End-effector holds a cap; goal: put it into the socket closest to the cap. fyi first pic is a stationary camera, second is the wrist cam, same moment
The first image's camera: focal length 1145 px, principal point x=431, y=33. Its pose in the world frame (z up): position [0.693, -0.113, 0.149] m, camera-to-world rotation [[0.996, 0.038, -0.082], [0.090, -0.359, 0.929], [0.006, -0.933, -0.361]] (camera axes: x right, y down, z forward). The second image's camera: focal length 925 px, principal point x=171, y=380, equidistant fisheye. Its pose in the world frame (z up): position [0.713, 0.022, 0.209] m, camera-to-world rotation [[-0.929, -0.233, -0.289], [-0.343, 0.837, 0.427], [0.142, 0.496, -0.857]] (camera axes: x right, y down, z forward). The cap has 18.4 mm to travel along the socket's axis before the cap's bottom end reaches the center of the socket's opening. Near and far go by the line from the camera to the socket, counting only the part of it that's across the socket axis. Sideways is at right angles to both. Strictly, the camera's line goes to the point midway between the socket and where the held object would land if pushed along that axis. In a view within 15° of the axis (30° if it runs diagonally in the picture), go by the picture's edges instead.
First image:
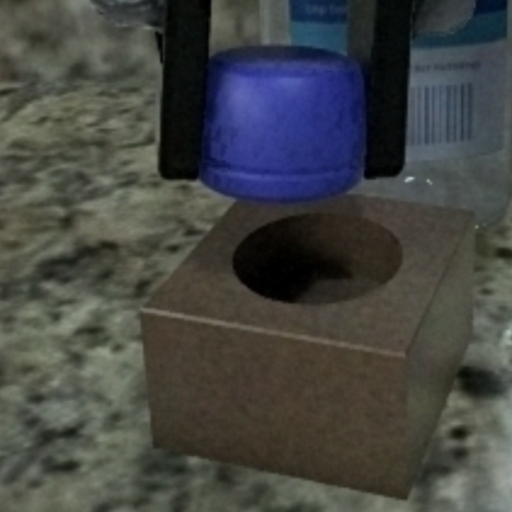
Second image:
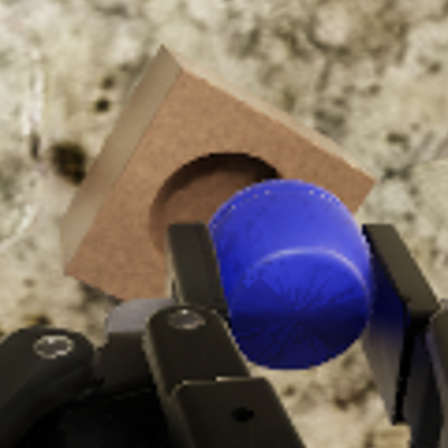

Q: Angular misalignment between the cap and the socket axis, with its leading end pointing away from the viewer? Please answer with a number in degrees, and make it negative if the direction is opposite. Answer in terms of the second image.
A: -5
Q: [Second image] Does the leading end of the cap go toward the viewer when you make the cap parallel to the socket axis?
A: No
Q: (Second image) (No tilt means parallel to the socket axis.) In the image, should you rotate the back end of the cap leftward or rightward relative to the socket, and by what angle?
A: Rightward, 10°
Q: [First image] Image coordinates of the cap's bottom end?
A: x=279, y=180
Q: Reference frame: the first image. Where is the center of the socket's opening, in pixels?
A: x=318, y=255
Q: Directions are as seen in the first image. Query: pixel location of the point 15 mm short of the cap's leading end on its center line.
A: x=283, y=99
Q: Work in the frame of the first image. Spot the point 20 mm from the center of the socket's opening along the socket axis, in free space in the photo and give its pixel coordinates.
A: x=315, y=161
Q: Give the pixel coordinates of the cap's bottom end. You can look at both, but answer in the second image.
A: x=278, y=245
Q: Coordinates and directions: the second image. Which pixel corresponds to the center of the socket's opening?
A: x=224, y=225
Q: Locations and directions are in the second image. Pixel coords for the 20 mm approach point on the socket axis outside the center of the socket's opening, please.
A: x=244, y=262
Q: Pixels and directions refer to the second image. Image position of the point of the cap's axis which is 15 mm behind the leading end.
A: x=289, y=288
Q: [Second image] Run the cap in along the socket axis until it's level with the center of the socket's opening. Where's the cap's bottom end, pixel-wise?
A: x=257, y=213
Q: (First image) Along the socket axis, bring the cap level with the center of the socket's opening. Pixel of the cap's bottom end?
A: x=283, y=267
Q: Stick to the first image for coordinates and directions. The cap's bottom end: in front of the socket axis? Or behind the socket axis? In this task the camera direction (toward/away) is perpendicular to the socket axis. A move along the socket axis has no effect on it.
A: In front
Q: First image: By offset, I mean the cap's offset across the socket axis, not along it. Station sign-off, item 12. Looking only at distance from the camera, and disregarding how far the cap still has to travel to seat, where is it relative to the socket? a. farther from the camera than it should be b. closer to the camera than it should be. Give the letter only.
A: b
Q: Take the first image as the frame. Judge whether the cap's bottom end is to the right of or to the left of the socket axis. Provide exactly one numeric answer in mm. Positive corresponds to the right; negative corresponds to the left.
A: -6.6
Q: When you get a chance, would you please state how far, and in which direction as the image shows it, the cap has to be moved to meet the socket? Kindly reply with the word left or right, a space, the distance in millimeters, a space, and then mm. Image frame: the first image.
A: right 6.6 mm
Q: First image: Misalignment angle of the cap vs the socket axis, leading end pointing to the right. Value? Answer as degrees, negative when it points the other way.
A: -5
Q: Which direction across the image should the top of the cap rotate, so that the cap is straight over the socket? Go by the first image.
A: Left
